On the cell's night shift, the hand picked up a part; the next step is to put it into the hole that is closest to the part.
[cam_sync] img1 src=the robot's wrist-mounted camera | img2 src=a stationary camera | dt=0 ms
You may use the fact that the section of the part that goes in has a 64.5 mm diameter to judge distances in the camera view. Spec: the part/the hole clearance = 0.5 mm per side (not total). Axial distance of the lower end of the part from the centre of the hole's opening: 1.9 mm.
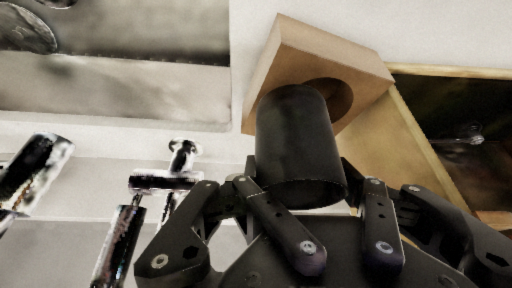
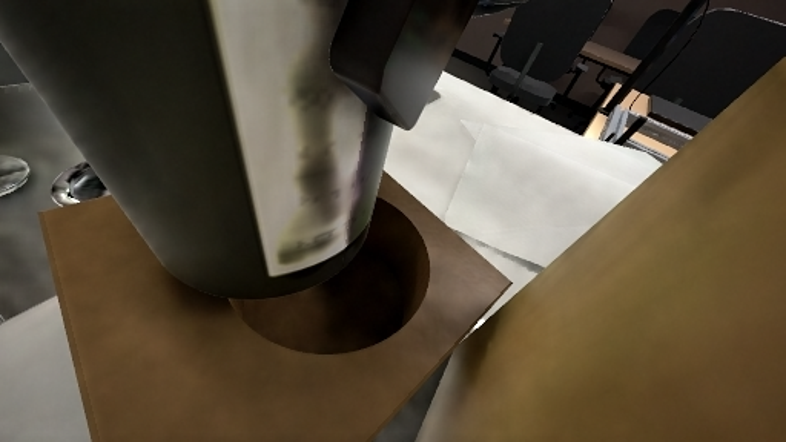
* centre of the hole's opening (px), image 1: (315, 107)
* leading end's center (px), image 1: (289, 110)
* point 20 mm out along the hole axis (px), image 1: (319, 123)
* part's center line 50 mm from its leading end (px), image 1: (295, 156)
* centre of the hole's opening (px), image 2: (336, 250)
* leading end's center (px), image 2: (274, 215)
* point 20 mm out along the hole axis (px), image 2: (342, 207)
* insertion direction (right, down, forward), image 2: [-0.23, 0.67, 0.70]
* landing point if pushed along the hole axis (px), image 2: (275, 219)
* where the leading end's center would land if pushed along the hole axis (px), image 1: (289, 108)

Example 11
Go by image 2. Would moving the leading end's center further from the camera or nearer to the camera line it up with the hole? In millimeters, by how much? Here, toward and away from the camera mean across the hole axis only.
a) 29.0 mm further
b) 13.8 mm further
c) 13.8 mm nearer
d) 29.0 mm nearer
c

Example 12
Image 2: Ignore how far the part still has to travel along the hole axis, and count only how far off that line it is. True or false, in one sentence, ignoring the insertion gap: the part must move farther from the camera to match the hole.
False, it must not move farther from the camera.

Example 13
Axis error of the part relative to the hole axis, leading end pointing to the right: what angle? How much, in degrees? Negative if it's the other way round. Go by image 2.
1

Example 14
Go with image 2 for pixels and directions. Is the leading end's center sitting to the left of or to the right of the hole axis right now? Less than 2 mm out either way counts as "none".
left

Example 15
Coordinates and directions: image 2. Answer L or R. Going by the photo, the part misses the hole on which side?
L

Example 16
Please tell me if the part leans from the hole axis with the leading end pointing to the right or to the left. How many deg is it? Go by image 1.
right, 1°
